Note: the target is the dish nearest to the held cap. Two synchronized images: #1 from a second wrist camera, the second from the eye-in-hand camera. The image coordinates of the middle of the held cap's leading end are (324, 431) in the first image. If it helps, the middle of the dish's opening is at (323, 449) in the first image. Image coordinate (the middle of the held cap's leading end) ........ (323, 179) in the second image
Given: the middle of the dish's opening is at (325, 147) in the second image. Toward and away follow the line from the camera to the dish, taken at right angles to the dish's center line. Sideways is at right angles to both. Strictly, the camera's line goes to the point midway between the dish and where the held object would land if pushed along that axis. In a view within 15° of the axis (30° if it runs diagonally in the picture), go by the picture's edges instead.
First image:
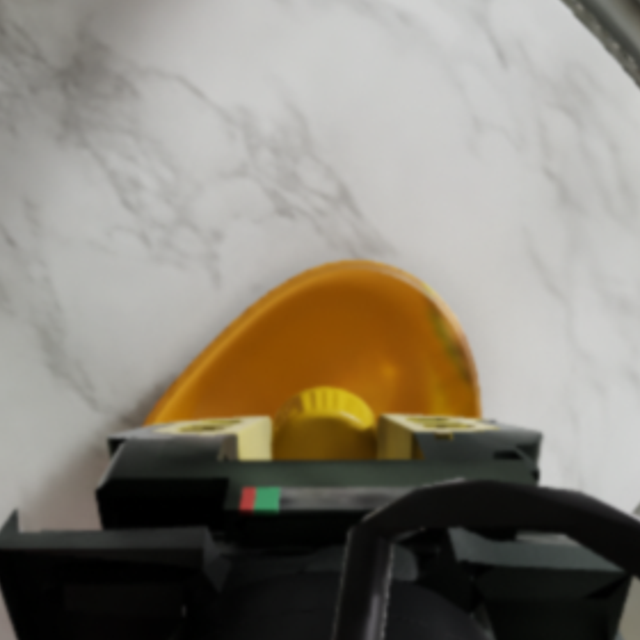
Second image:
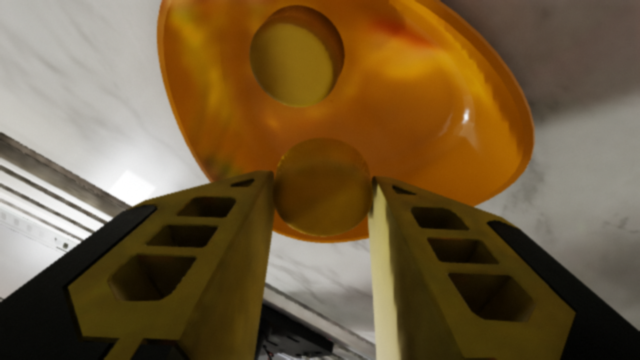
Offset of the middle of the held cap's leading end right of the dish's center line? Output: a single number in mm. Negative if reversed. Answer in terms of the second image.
2.3

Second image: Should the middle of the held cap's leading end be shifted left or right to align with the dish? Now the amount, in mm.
2.3 mm left

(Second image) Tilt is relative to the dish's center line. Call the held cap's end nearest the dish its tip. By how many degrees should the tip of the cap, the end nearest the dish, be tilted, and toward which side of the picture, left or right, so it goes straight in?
8° to the right

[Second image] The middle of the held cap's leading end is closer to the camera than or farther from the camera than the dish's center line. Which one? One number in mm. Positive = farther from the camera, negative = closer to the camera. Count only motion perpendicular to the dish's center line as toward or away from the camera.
8.1

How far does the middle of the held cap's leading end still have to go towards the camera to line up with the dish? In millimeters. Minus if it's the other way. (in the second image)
8.1

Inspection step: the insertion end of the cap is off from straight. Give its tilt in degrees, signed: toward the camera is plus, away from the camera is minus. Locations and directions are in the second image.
-13°

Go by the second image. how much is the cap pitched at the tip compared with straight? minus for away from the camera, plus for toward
-13°

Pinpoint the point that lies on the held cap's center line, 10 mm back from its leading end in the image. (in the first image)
(324, 452)

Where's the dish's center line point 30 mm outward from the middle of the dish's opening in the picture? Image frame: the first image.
(344, 496)

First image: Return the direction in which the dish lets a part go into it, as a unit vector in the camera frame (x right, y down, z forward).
[-0.16, -0.44, 0.88]

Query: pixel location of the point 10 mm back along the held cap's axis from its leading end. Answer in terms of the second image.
(322, 198)

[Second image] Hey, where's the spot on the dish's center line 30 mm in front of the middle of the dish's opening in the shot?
(301, 222)

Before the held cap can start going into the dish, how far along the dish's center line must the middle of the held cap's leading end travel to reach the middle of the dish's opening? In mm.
6.0 mm

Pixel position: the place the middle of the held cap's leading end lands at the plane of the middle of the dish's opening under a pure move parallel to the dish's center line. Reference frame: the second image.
(326, 167)

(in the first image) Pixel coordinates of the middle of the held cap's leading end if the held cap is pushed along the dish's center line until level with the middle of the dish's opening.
(320, 423)
